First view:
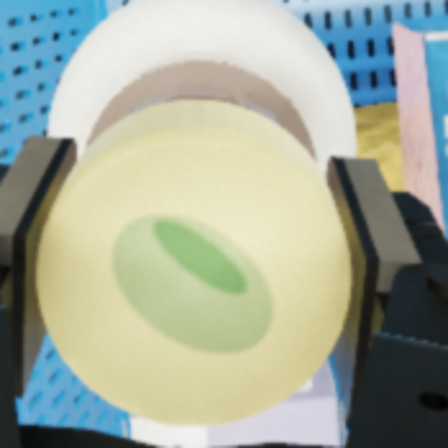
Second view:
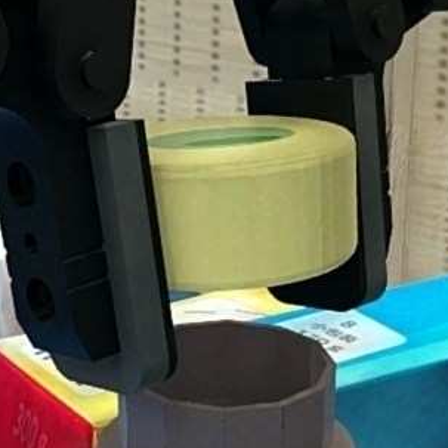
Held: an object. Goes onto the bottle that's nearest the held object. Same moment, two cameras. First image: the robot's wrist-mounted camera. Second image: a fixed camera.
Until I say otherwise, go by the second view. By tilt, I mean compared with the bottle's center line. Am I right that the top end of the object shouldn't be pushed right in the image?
No

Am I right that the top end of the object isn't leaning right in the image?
Yes

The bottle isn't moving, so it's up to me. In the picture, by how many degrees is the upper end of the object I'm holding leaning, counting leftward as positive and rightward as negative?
3°

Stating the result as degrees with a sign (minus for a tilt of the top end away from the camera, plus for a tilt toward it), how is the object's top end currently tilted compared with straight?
-4°
